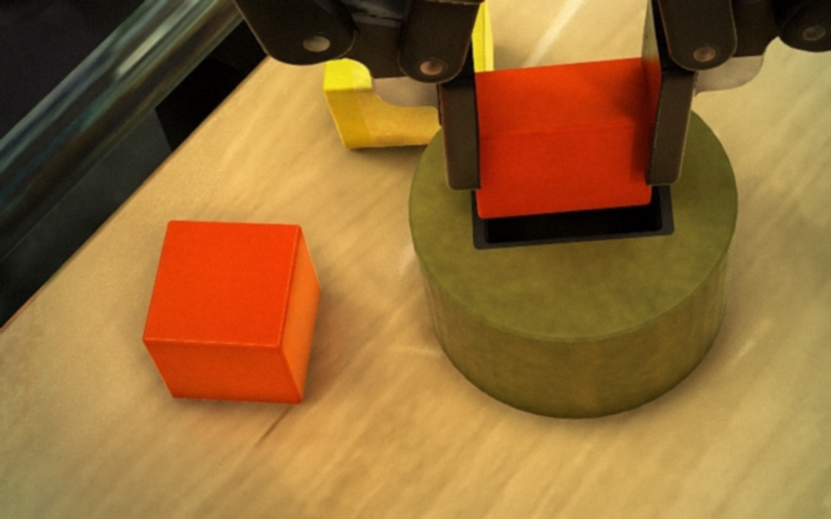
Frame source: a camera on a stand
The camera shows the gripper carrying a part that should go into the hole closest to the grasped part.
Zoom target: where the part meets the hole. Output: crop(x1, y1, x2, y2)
crop(440, 0, 760, 320)
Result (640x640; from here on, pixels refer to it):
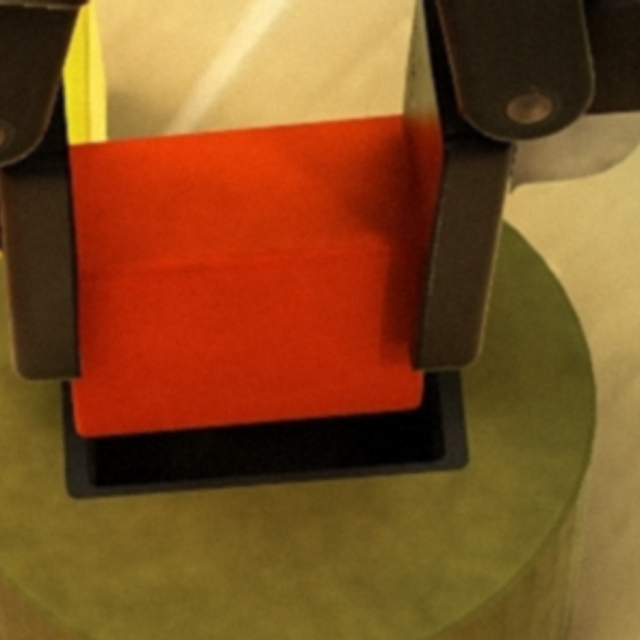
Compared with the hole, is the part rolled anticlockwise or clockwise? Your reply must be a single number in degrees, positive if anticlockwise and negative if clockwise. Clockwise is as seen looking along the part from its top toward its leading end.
1
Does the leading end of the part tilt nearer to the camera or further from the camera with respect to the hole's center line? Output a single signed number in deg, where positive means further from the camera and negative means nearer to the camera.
1
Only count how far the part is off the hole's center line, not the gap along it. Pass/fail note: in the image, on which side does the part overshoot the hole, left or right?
Left
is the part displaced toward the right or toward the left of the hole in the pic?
toward the left
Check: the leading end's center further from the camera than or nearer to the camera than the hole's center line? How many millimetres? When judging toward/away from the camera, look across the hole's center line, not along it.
2 mm further
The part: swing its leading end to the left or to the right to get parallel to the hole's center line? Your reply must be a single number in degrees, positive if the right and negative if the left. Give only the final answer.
1
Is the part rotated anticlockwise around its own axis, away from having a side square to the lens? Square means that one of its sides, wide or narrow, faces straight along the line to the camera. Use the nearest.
yes
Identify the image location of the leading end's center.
(242, 354)
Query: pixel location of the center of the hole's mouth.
(261, 393)
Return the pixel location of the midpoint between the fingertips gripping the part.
(236, 312)
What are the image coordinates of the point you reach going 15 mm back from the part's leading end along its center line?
(241, 273)
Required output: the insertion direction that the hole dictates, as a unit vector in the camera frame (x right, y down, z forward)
[0.12, 0.53, 0.84]
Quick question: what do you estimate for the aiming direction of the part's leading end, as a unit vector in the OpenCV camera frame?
[0.09, 0.51, 0.85]
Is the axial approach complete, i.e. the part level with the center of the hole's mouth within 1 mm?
no
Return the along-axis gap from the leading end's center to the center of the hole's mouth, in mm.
5
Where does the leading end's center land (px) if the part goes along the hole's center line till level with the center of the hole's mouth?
(244, 380)
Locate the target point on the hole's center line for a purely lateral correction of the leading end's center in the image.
(260, 368)
